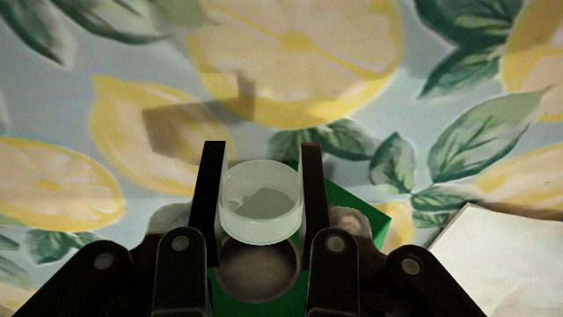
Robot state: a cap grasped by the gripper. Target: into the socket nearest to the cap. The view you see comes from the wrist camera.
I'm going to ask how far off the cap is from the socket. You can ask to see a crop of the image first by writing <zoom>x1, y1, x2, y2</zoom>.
<zoom>130, 67, 380, 317</zoom>
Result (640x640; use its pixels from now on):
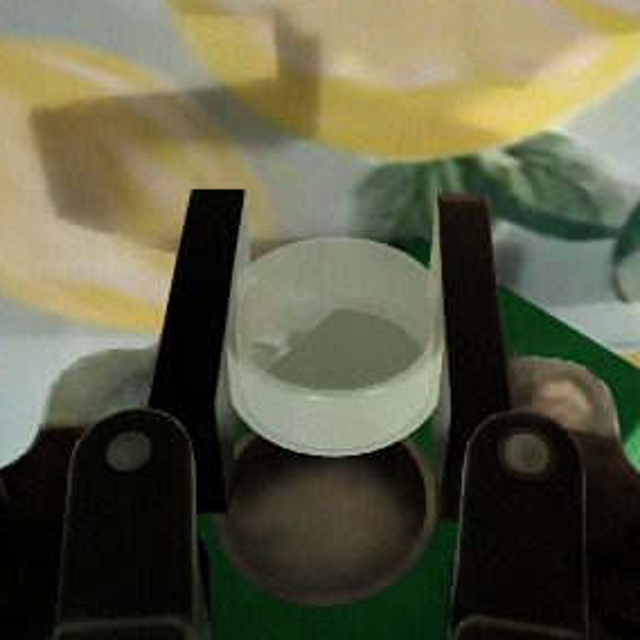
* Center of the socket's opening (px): [324, 497]
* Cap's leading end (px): [336, 374]
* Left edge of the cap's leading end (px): [225, 377]
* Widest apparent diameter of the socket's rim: 205 px
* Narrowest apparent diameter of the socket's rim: 181 px
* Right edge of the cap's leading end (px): [444, 371]
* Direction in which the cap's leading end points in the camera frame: [-0.02, 0.77, 0.64]
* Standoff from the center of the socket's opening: 34 mm
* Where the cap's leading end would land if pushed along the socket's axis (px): [338, 508]
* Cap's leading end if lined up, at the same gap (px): [319, 362]
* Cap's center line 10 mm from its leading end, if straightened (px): [335, 325]
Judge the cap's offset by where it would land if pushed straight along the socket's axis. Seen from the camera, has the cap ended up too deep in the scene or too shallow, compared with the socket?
Too shallow
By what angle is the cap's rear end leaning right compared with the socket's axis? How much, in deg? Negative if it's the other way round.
+1
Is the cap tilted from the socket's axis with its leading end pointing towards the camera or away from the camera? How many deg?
7 degrees towards
